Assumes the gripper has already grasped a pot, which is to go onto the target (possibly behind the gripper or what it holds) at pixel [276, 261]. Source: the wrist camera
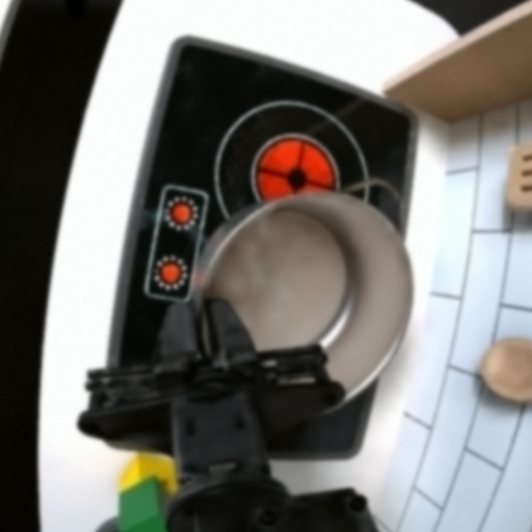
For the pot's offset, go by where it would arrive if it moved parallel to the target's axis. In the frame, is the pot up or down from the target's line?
It's down from the line in the frame.
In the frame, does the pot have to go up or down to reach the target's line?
It has to go up in the frame.
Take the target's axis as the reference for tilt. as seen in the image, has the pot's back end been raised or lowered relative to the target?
it's been lowered.
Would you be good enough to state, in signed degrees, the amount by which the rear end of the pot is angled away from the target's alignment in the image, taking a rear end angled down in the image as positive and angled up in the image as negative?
+11°
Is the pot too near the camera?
Yes
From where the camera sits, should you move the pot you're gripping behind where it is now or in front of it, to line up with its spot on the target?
Behind
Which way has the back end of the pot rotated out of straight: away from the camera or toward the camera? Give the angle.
Away from the camera, 4°
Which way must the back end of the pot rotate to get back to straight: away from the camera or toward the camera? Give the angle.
Toward the camera, 4°
